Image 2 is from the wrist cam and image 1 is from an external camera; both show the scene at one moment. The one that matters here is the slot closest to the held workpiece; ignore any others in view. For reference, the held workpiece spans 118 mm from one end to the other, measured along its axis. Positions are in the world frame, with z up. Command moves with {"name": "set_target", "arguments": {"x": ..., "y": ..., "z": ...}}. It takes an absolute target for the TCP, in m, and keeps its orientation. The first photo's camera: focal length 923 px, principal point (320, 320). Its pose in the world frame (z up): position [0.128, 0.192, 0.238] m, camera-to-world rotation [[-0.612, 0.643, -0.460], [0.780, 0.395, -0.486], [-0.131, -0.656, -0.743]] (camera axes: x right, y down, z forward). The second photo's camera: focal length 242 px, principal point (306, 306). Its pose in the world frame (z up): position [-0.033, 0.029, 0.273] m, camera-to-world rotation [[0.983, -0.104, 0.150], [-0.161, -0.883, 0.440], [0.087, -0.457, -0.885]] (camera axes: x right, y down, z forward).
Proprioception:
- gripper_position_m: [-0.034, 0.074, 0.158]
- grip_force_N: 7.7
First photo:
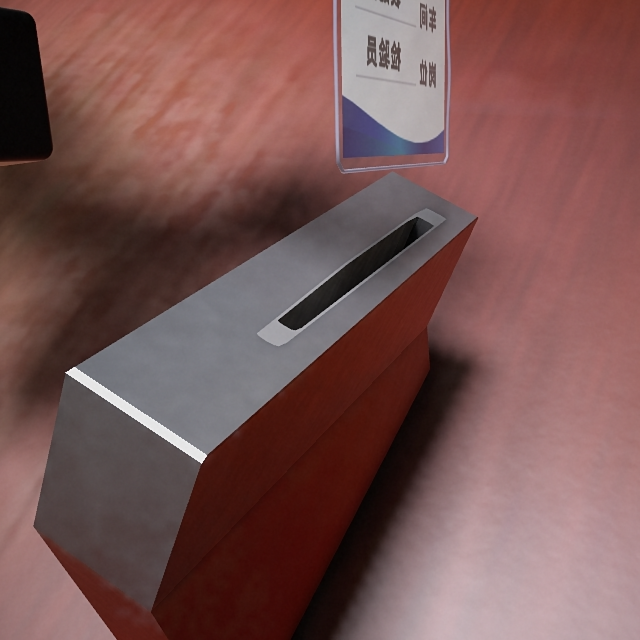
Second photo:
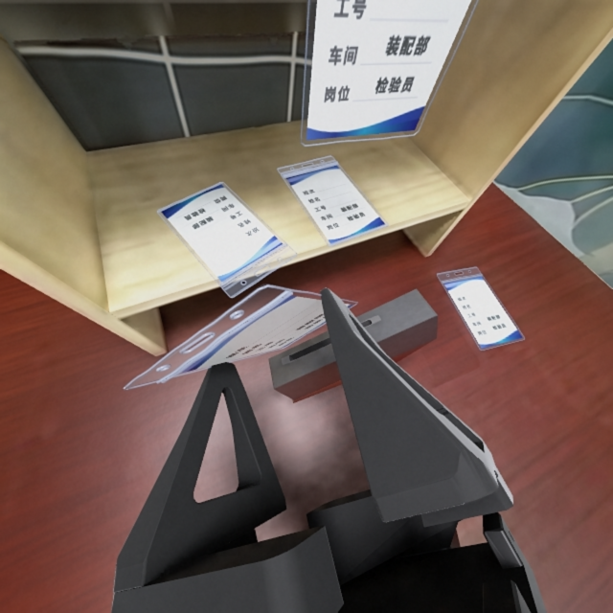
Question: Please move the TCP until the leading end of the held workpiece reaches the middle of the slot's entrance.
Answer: {"name": "set_target", "arguments": {"x": -0.023, "y": 0.070, "z": 0.135}}
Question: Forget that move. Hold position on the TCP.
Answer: {"name": "set_target", "arguments": {"x": -0.034, "y": 0.074, "z": 0.158}}
